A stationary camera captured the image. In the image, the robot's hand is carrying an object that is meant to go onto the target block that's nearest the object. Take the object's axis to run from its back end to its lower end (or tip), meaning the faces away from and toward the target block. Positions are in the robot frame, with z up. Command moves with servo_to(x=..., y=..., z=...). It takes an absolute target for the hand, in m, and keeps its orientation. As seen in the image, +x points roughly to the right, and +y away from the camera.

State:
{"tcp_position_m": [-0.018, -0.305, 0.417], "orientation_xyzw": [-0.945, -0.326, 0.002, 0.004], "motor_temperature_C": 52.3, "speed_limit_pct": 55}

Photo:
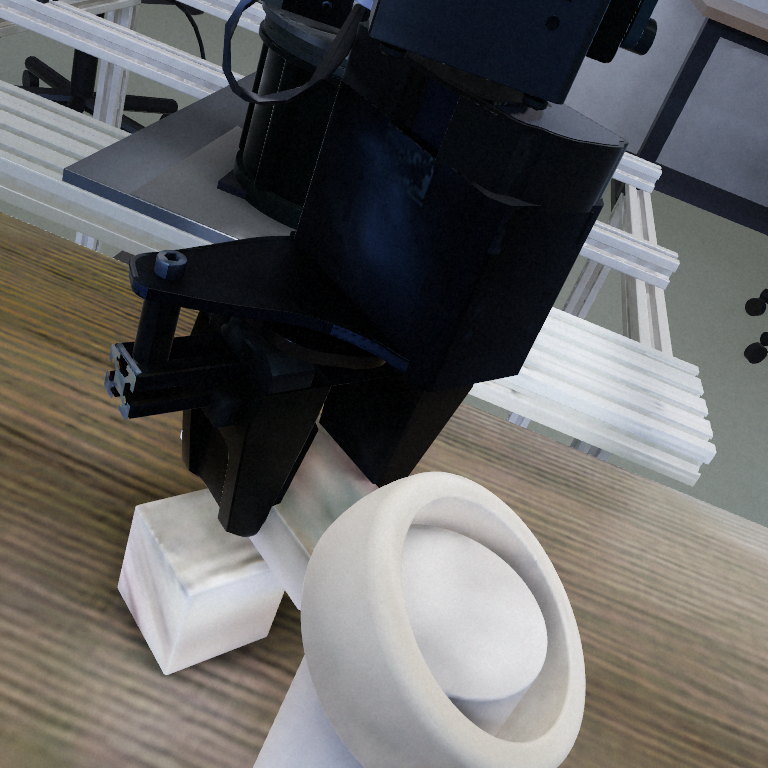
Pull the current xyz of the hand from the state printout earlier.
[-0.018, -0.305, 0.417]

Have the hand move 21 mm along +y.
servo_to(x=-0.018, y=-0.284, z=0.417)

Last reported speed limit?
55%
